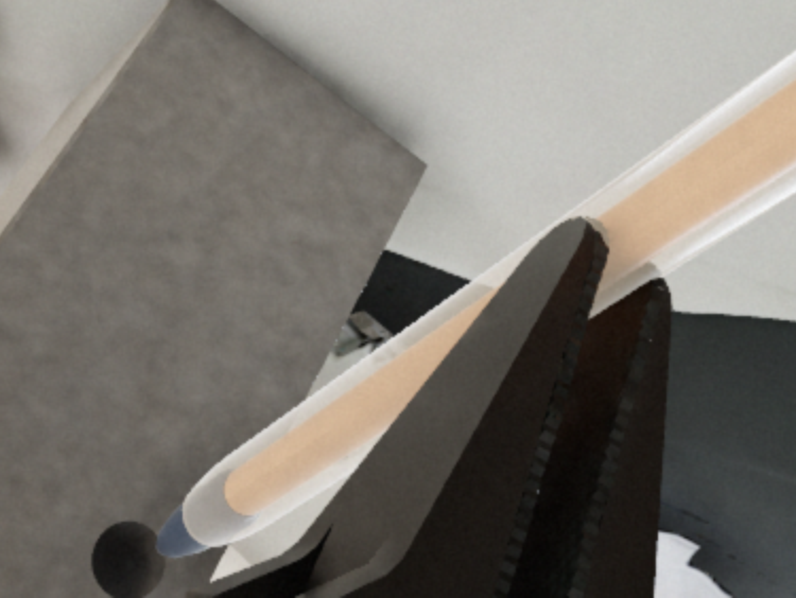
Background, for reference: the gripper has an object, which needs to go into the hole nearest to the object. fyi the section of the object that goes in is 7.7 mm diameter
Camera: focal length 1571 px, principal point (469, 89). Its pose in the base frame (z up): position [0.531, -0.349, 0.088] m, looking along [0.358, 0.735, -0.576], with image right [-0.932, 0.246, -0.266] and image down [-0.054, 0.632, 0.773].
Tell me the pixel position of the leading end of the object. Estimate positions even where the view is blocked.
(162, 547)
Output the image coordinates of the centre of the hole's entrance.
(128, 560)
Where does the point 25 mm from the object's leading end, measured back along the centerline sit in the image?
(277, 471)
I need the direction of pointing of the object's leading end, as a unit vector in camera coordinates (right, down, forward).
[-0.57, 0.49, 0.66]
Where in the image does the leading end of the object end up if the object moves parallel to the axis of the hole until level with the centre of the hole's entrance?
(126, 562)
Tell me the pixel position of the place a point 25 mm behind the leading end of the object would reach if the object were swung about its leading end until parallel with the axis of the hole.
(266, 506)
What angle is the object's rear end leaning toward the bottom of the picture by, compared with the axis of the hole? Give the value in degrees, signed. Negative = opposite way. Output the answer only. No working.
-6.1
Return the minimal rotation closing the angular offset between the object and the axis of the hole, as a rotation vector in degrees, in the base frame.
[-6, 6, 0]
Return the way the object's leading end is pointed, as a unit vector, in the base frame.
[0.74, 0.66, 0.14]
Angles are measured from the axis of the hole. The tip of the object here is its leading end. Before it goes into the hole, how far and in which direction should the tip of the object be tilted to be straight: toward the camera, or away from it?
5.6° away from the camera
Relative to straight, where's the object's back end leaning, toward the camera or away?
It's leaning away from the camera.
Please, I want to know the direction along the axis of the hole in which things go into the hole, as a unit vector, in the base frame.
[0.75, 0.66, 0.00]
